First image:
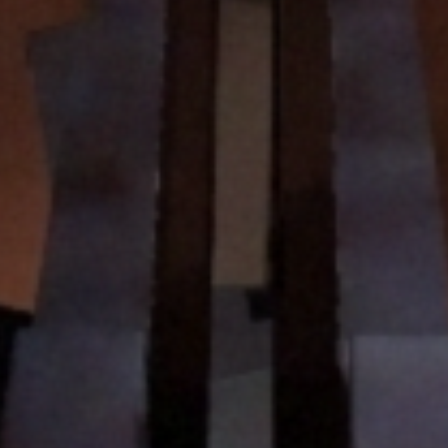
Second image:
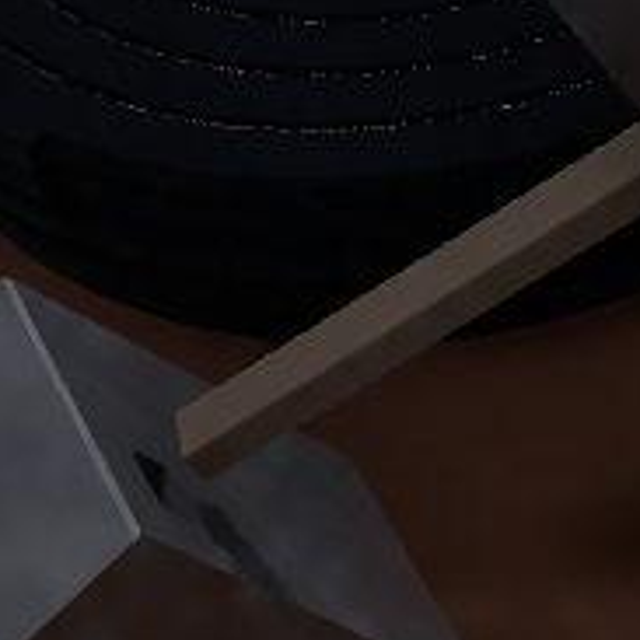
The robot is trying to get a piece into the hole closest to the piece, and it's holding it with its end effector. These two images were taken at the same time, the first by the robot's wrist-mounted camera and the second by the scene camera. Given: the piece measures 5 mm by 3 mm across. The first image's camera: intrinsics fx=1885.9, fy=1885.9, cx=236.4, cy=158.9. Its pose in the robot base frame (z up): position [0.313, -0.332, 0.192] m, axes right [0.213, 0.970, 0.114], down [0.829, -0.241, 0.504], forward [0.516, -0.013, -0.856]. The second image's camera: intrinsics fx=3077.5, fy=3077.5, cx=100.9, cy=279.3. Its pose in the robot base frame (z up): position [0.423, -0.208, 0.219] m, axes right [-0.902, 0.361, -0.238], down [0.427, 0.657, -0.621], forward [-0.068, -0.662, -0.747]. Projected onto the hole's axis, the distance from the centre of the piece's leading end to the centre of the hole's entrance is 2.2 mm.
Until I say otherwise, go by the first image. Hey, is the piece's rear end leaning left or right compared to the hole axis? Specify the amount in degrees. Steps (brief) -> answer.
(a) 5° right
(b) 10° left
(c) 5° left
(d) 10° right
Leading end at [238, 271]
30 mm back along its center line: [244, 52]
If it were straight, that would be at [185, 95]
The difference has a component of 68.5 px right
At about 13.25 px/mm, that's 68.5 / 13.25 = 5.2 mm
Its rear end leans asin(5.2 / 30) = 10° that way, so its leading end points left
Final answer: d

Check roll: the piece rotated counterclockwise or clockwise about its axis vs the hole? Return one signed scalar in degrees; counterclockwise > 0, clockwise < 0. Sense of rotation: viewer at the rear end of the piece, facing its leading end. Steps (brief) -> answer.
Across its leading end, its midline runs from [210, 270] to [267, 272]
Matched to the hole, that would run from [211, 275] to [266, 267]
So it's rolled about 13° clockwise
Final answer: -13

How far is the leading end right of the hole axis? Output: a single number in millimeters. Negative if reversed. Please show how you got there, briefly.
Leading end at [238, 271], hole at [277, 297]
Gap along the axis ≈ 2.2 mm
Pushed straight in, it lands at [242, 282]
Its miss has a component of 30.0 px left
Scale that way ≈ 11.19 px/mm
Offset = 30.0 / 11.19 = 2.7 mm
Final answer: -2.7

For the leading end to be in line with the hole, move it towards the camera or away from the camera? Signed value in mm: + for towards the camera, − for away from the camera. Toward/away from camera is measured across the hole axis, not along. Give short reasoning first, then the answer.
The first image: leading end at [238, 271], hole at [277, 297]
The second image: leading end at [191, 447], hole at [163, 486]
Let g be the gap along the axis, d the offset away from the first image's camera, and s the offset to the right in the first image
s ≈ -2.7 mm
In the first image it looks 3.1 mm out along the axis: 0.44 g + 0.9 d + 0.02 s = 3.1
In the second image it looks 3.2 mm out along the axis: 0.95 g + 0.26 d - 0.2 s = 3.2
Solving: g = 2.1 mm, d = 2.5 mm
Final answer: 2.5

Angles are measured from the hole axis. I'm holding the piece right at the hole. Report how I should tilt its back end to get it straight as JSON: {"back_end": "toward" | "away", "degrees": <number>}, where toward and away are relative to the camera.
{"back_end": "toward", "degrees": 5}

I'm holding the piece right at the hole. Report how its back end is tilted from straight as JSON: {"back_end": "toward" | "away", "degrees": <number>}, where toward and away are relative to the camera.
{"back_end": "away", "degrees": 5}
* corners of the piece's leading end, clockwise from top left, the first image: [211, 256], [267, 258], [266, 286], [210, 284]
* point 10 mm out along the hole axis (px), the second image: [267, 388]
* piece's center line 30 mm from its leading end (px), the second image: [560, 218]
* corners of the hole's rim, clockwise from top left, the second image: [130, 449], [165, 465], [196, 525], [162, 508]
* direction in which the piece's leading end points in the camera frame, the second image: [-0.79, 0.51, 0.34]
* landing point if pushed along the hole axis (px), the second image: [169, 468]
